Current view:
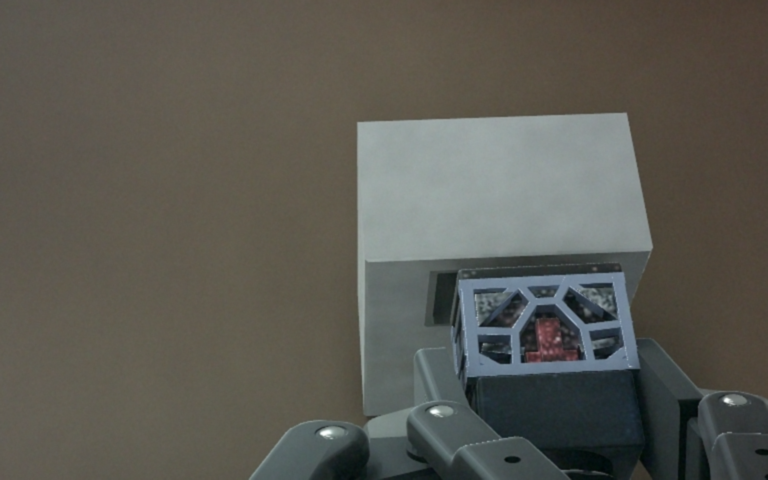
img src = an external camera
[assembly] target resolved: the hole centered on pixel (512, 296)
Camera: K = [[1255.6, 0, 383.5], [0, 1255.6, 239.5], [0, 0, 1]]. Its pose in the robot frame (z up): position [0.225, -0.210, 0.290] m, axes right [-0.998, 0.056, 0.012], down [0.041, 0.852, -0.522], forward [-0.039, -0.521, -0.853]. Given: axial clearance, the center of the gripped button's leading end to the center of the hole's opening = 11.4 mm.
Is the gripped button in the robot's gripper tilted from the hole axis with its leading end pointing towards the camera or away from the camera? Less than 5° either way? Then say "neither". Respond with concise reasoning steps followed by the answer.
Leading end at x=534, y=290
30 mm back along its center line: x=553, y=419
If it were straight, that would be at x=551, y=420
The difference has a component of 0.7 px towards the camera
At about 1.93 px/mm, that's 0.7 / 1.93 = 0.4 mm
Its back end leans asin(0.4 / 30) = 1° that way, so its leading end points away from the camera
Answer: neither

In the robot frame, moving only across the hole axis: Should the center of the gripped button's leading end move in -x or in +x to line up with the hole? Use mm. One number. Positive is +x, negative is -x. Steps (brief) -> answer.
Move right ≈ -5.1 mm, along [-0.99, 0.00, 0.17]
Move away from the camera ≈ 22.5 mm, along [-0.17, 0.00, -0.99]
x: -5.1 × -0.99 + 22.5 × -0.17 = 1.2 mm
Answer: 1.2

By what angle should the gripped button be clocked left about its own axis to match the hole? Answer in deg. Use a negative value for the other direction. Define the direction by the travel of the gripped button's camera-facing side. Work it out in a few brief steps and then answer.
Across its leading end, its midline runs from x=453, y=294 to x=615, y=286
Matched to the hole, that would run from x=452, y=294 to x=615, y=286
So it's rolled about 0°
Answer: 0

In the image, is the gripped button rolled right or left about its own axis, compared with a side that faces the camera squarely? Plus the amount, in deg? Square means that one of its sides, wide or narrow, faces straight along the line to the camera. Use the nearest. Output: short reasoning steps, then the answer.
Across its leading end, its midline runs from x=453, y=294 to x=615, y=286
Square to the camera, that would run from x=453, y=301 to x=616, y=278
So it's rolled about 11° right
Answer: Right, 11°

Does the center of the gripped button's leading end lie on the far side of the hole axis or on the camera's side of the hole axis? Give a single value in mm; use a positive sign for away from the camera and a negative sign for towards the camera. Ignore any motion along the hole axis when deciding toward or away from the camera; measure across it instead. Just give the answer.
-22.5

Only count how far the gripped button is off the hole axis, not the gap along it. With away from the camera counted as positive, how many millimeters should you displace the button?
22.5 mm

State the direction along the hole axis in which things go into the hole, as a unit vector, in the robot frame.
[0.00, -1.00, 0.00]

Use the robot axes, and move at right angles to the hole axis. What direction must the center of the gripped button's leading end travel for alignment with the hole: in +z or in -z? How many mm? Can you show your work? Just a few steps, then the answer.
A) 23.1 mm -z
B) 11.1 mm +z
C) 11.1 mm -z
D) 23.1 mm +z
Move right ≈ -5.1 mm, along [-0.99, 0.00, 0.17]
Move away from the camera ≈ 22.5 mm, along [-0.17, 0.00, -0.99]
z: -5.1 × 0.17 + 22.5 × -0.99 = -23.1 mm
Answer: A

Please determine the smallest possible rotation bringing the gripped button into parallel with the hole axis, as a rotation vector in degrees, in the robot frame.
[-1, 0, 0]

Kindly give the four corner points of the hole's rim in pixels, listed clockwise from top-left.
x=437, y=272, x=597, y=266, x=581, y=317, x=431, y=324

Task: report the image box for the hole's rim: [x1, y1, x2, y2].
[431, 266, 597, 324]

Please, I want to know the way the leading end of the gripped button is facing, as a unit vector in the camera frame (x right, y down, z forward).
[-0.06, -0.84, 0.53]

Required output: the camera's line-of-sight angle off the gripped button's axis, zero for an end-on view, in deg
61°

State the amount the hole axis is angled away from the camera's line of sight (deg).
62°

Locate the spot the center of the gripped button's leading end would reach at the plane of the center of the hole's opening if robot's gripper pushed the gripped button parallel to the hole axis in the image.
x=528, y=245

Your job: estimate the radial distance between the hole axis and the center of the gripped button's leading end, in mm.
23.1 mm
